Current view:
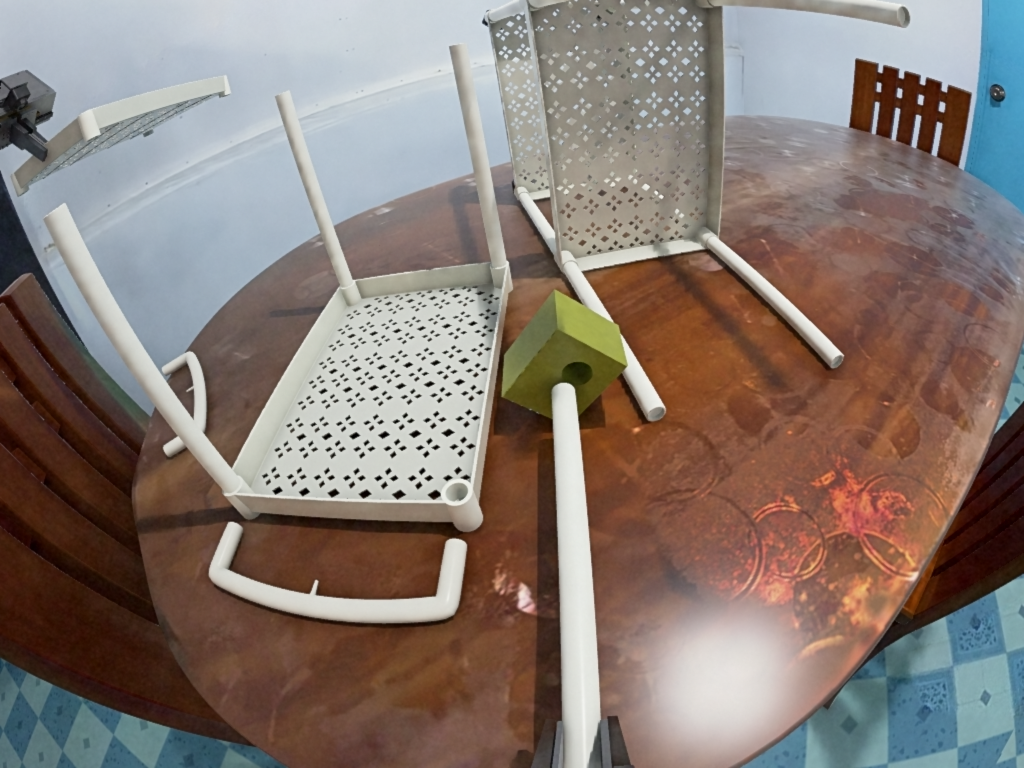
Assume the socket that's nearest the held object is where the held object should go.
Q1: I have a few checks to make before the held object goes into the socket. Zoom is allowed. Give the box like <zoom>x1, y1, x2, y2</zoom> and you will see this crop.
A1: <zoom>490, 340, 620, 470</zoom>
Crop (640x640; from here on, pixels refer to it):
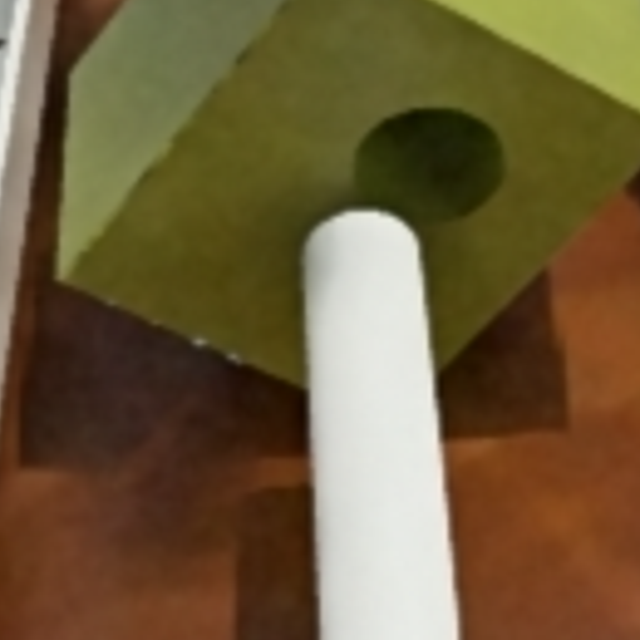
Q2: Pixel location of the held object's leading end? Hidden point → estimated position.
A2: (360, 255)
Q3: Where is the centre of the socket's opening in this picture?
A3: (429, 167)
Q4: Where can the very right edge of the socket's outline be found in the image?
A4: (506, 160)
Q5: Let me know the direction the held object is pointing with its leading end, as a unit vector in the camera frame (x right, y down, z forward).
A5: [0.03, -0.64, 0.77]
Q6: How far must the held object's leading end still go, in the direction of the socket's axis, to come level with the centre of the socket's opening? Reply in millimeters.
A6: 6.7 mm
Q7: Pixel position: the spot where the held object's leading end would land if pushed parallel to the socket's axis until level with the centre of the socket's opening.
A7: (358, 221)
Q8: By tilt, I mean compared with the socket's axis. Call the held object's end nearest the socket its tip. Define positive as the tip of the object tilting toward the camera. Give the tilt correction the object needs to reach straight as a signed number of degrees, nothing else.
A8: 3
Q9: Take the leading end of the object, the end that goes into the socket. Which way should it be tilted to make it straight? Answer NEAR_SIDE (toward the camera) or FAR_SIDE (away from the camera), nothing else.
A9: NEAR_SIDE
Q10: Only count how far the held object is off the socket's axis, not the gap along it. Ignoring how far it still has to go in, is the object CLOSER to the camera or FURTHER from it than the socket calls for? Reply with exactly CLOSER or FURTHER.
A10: FURTHER
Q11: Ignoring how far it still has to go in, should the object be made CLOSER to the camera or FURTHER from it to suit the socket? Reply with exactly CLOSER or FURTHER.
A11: CLOSER
